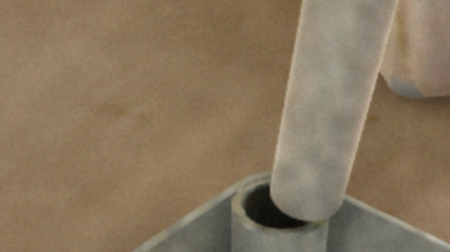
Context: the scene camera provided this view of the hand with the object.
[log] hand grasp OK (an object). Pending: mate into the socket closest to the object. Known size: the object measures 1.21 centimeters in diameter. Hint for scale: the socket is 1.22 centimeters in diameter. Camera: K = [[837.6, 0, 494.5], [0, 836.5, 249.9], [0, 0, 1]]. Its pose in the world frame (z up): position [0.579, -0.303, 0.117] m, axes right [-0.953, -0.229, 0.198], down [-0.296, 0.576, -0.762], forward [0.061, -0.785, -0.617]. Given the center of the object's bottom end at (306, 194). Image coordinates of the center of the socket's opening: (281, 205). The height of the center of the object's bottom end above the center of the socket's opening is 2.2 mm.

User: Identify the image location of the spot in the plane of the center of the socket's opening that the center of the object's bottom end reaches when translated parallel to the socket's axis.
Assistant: (305, 204)

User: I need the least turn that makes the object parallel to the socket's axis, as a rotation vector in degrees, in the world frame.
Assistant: [9, 10, 0]

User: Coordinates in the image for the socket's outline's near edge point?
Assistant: (279, 227)

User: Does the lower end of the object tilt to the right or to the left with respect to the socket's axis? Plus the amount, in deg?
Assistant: Left, 5°

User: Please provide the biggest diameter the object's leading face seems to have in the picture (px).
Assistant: 73 px

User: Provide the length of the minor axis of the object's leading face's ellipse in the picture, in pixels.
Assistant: 53 px

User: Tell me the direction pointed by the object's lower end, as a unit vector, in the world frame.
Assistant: [0.17, -0.16, -0.97]

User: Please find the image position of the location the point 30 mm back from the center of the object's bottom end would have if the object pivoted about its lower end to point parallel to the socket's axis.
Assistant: (318, 31)

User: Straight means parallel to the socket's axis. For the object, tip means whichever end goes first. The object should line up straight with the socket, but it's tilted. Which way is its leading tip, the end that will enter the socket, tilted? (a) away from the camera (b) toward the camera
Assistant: a

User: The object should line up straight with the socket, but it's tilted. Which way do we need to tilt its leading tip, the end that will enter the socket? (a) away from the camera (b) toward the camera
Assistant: b

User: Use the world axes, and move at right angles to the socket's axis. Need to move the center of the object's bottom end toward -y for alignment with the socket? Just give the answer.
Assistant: No

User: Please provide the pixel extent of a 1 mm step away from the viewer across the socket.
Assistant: 3.6

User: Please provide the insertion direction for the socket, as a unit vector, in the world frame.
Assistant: [0.00, 0.00, -1.00]

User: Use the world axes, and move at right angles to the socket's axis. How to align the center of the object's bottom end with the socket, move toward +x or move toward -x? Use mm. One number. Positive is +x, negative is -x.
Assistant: 3.5

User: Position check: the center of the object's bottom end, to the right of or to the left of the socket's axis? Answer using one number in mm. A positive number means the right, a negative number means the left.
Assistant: 4.1

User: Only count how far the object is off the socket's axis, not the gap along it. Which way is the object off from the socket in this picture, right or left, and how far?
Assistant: Right, 4.1 mm

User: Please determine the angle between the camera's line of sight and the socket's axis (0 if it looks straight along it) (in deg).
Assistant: 53°

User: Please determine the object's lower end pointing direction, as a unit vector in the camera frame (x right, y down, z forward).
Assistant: [-0.31, 0.60, 0.74]

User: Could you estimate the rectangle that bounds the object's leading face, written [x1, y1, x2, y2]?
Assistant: [269, 167, 342, 222]

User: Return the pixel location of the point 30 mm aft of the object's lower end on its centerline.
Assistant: (337, 59)
